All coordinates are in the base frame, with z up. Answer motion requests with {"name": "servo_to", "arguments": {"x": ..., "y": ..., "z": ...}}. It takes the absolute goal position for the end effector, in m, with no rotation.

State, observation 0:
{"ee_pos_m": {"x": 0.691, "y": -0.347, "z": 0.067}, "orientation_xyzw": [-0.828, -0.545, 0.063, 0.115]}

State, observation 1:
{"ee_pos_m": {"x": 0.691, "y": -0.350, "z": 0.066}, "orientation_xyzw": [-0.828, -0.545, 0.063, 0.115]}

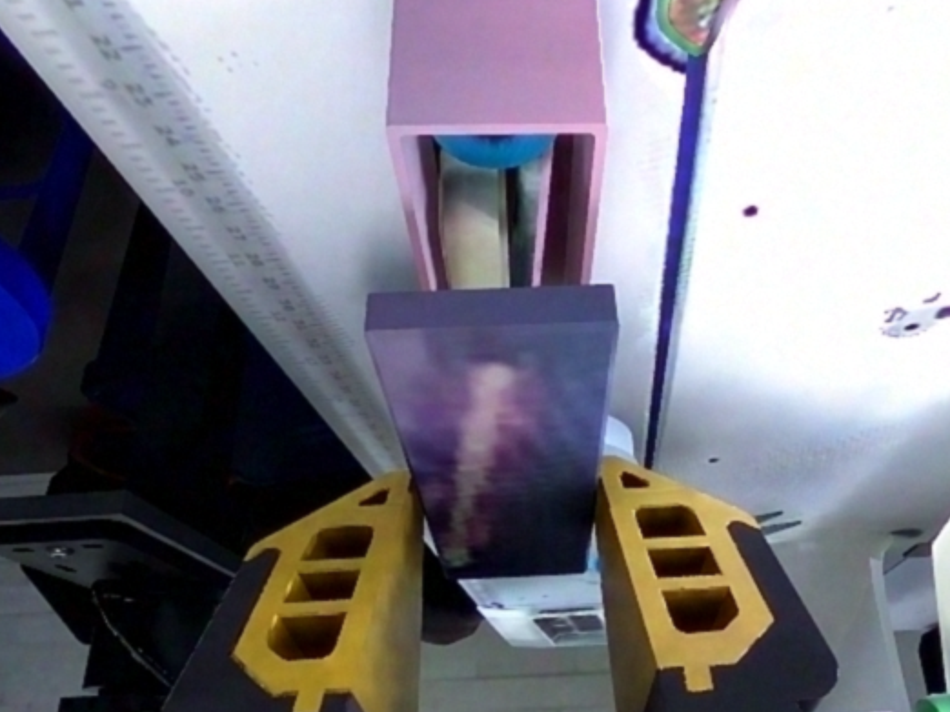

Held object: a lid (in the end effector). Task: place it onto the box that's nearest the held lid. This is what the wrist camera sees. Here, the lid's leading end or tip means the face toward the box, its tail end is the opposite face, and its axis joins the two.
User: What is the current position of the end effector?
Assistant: {"x": 0.691, "y": -0.350, "z": 0.066}

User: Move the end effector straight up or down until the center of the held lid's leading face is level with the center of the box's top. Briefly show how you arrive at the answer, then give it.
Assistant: Now at {"x": 0.691, "y": -0.350, "z": 0.066}
Move by {"x": 0.000, "y": 0.000, "z": -0.028}
x: 0.691 + 0.000 = 0.691
y: -0.350 + 0.000 = -0.350
z: 0.066 - 0.028 = 0.038
=> {"name": "servo_to", "arguments": {"x": 0.691, "y": -0.350, "z": 0.038}}
